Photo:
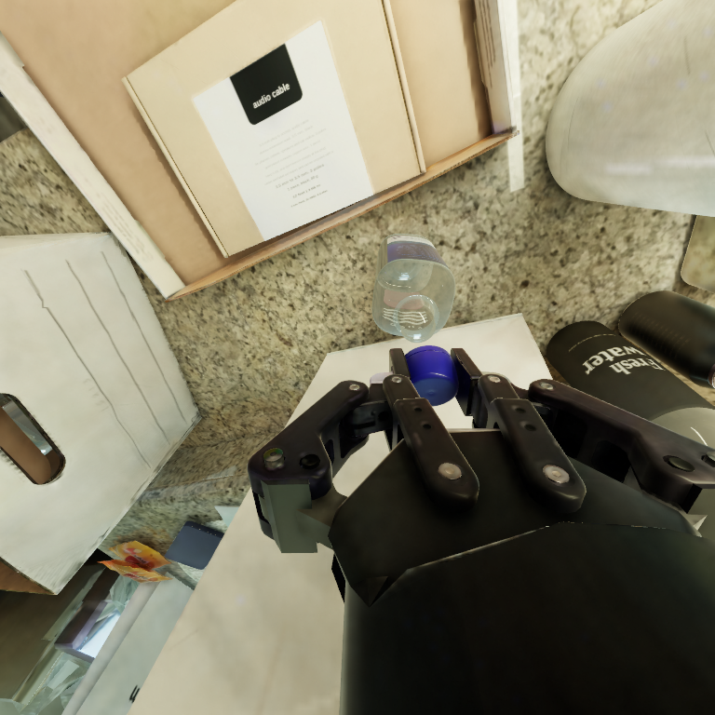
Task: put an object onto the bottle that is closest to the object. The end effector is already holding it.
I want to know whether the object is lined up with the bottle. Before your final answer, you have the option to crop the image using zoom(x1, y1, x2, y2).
zoom(360, 280, 490, 410)
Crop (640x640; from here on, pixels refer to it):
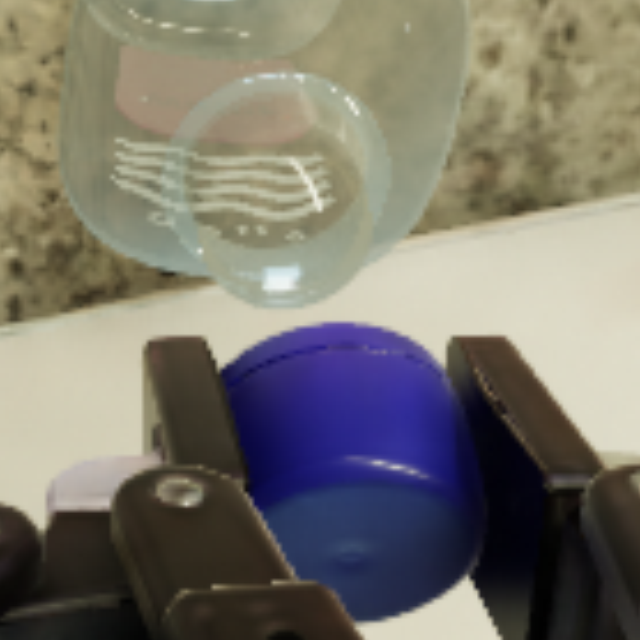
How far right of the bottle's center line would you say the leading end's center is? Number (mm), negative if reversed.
0.0
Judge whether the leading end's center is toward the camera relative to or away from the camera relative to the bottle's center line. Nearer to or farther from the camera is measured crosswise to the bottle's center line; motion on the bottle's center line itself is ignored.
away
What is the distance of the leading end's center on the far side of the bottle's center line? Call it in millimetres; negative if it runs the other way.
+3.7
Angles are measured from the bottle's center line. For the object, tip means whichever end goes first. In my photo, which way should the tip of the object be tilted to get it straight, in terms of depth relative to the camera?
Away from the camera
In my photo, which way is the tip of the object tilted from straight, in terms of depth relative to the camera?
Toward the camera
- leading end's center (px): [322, 406]
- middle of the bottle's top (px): [286, 236]
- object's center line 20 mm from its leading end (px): [348, 544]
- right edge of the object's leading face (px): [450, 383]
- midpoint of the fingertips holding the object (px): [317, 407]
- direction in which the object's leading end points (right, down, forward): [0.02, -0.72, 0.69]
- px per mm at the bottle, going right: 7.5
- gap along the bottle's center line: 37.1 mm
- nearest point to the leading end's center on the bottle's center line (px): [316, 380]
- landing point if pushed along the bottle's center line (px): [291, 260]
